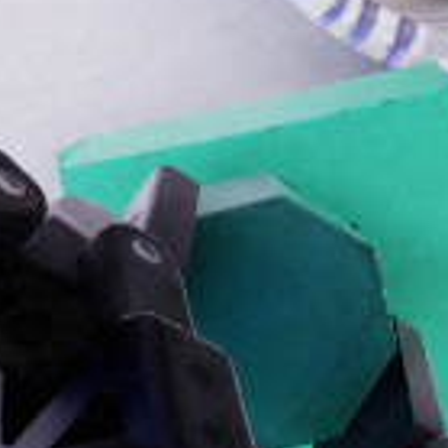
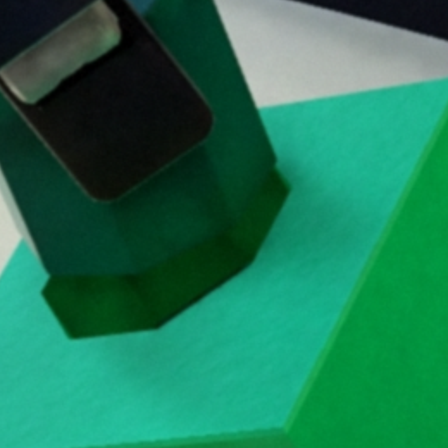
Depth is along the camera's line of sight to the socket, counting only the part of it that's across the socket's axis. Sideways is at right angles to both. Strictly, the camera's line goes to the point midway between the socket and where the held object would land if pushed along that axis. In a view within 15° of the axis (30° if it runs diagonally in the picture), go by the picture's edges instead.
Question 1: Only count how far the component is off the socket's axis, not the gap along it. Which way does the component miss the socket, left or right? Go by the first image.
left

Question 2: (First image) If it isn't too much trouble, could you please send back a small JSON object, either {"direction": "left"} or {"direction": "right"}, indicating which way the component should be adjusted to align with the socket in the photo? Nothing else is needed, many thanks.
{"direction": "right"}

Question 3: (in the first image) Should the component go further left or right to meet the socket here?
right

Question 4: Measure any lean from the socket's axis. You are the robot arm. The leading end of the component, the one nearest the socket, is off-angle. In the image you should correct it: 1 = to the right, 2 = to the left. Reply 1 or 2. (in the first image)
1

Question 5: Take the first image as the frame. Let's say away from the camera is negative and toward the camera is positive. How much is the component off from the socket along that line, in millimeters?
+3 mm

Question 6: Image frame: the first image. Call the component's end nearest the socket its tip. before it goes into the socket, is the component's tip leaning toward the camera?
no

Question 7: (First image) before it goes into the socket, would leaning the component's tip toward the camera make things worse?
no
